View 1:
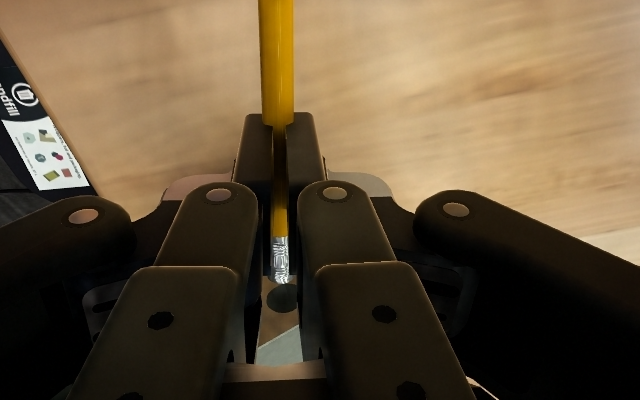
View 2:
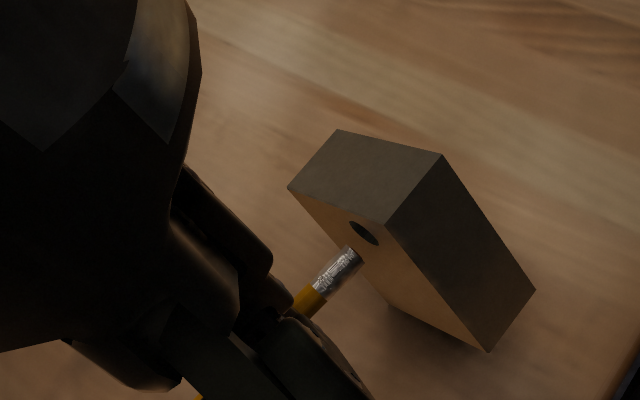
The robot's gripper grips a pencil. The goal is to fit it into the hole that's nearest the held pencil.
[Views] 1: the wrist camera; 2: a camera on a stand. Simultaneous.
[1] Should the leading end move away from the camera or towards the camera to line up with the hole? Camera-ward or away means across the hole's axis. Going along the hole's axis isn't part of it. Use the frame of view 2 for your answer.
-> towards

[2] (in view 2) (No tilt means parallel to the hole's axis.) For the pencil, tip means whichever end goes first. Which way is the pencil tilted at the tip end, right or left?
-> Right

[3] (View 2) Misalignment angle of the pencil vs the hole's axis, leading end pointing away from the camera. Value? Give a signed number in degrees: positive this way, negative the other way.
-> -12
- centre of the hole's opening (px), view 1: (285, 297)
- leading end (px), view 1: (280, 276)
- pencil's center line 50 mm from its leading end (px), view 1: (277, 101)
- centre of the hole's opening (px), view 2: (363, 233)
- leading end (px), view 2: (357, 252)
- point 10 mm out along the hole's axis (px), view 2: (341, 260)
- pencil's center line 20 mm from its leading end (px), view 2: (307, 302)
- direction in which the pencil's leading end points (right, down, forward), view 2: [0.70, -0.71, 0.03]
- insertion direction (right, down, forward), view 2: [0.63, -0.74, 0.24]
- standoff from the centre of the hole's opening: 5 mm
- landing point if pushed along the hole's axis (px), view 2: (367, 239)
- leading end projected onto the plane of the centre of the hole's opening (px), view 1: (283, 287)
